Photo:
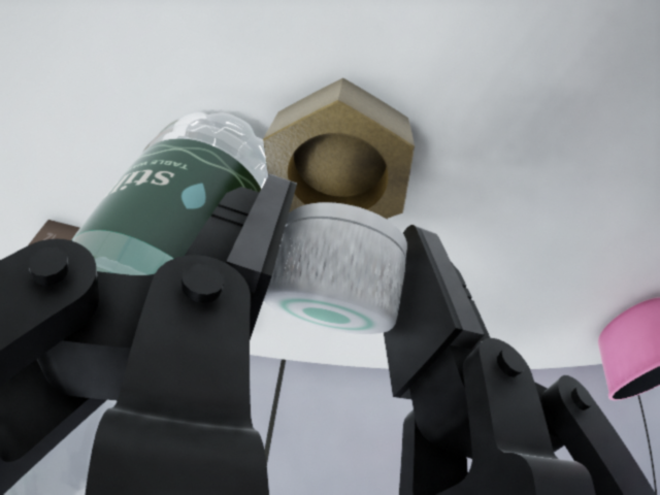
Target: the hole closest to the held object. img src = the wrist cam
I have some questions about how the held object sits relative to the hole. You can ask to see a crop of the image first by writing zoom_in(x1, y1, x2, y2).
zoom_in(230, 20, 560, 350)
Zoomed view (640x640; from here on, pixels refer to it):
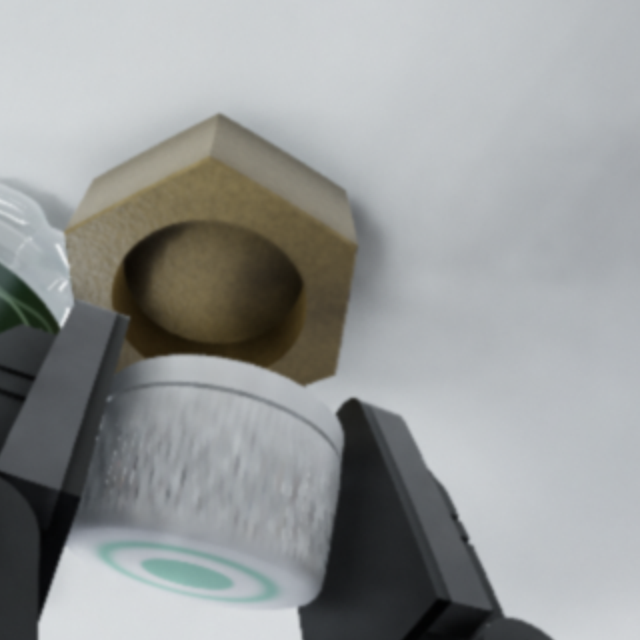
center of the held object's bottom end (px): (222, 424)
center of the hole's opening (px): (208, 307)
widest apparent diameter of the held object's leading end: 242 px
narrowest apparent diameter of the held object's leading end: 116 px
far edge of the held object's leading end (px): (217, 472)
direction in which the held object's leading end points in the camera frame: [0.22, -0.87, 0.43]
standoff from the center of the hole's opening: 38 mm
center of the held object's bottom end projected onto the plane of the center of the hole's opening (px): (238, 265)

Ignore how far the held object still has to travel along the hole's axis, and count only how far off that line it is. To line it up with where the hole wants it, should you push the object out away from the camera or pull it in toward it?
Push out

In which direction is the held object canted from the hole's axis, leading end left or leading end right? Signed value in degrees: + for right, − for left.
6

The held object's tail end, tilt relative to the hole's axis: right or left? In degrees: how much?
6° left

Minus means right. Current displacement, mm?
-4 mm

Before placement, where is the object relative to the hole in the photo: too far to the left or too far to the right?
It's too far to the right.

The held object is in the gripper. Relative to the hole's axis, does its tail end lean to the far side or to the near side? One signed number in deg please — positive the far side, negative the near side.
17

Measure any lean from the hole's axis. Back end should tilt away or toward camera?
toward
